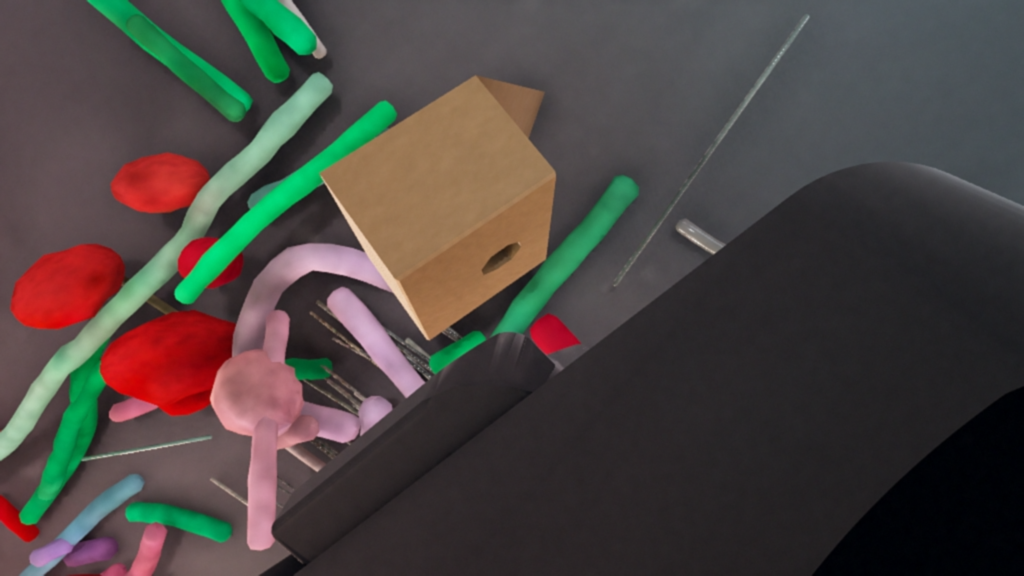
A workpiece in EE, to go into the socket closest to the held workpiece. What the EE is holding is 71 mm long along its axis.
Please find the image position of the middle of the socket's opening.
(501, 258)
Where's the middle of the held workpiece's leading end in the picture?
(537, 319)
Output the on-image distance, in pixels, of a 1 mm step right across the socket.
5.3
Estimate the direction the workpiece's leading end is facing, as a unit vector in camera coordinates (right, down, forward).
[-0.61, -0.77, 0.21]
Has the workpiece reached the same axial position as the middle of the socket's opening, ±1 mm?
No
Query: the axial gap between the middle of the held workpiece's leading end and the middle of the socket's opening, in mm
14.4
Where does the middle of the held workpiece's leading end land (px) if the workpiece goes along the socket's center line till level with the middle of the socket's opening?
(490, 258)
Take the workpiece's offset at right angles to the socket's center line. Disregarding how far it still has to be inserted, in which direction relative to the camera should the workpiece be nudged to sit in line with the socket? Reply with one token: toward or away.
away
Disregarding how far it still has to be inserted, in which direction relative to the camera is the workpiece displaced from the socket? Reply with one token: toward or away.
toward
